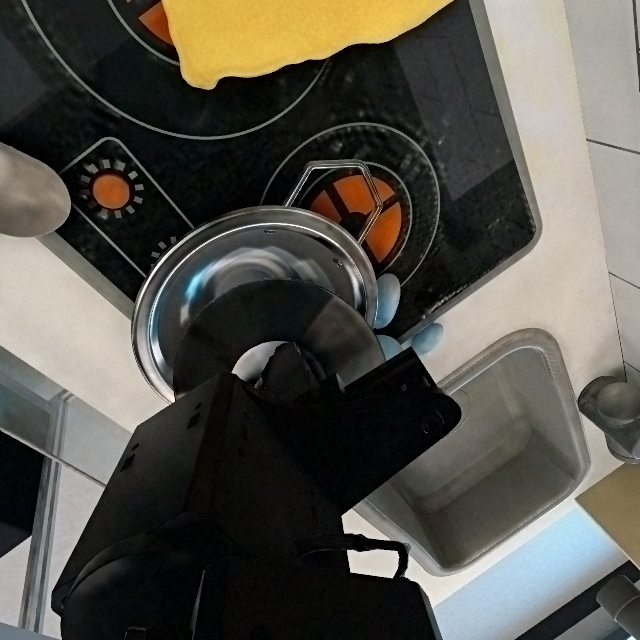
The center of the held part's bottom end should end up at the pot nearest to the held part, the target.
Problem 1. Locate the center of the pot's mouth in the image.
[266, 328]

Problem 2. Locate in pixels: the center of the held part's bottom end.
[280, 386]

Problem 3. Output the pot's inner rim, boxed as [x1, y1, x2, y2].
[153, 226, 364, 411]

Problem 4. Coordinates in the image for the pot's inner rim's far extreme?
[298, 399]

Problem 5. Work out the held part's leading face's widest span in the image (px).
217 px

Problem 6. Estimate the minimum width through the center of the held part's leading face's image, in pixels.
208 px

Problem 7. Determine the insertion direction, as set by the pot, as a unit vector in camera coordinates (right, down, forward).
[-0.34, -0.50, 0.79]

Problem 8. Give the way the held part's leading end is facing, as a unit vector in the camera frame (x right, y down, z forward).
[0.06, -0.14, 0.99]

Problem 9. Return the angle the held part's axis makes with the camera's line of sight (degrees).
18 degrees

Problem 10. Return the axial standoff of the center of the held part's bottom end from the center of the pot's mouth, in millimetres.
24 mm

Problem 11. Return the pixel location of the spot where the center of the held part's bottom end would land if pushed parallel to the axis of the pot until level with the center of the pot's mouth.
[264, 351]

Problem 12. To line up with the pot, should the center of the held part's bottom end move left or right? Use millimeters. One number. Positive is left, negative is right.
-5

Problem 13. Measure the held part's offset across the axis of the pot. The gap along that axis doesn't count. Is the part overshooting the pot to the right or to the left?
left

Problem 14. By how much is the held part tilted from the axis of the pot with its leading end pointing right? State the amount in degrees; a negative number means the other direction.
14

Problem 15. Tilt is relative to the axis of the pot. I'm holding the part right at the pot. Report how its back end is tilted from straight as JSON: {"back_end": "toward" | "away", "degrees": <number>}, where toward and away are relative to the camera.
{"back_end": "toward", "degrees": 31}

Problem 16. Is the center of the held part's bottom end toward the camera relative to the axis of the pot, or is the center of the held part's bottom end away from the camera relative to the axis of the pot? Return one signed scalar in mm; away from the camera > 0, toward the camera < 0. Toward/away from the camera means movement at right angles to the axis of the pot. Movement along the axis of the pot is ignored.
10

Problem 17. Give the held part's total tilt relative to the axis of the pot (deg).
34 degrees
